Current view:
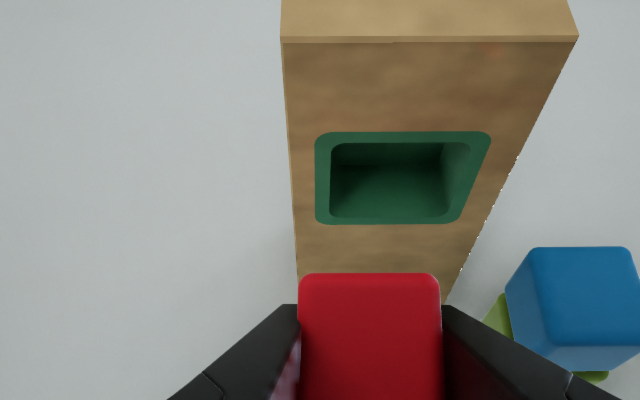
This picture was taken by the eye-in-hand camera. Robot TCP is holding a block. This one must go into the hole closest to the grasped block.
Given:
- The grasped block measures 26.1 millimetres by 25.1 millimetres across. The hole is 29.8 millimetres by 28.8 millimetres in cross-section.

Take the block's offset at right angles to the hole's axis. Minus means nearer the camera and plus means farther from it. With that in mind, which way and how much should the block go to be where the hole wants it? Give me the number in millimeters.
+4 mm
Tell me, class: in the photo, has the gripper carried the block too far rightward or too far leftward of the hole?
It has carried it too far leftward.
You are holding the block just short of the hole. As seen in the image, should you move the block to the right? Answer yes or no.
Yes
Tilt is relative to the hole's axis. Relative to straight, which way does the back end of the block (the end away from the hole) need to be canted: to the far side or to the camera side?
Camera side
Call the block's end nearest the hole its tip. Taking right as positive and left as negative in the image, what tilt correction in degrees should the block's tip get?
-3°
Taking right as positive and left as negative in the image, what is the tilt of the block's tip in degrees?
3°
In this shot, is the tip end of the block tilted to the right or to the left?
It's tilted to the right.
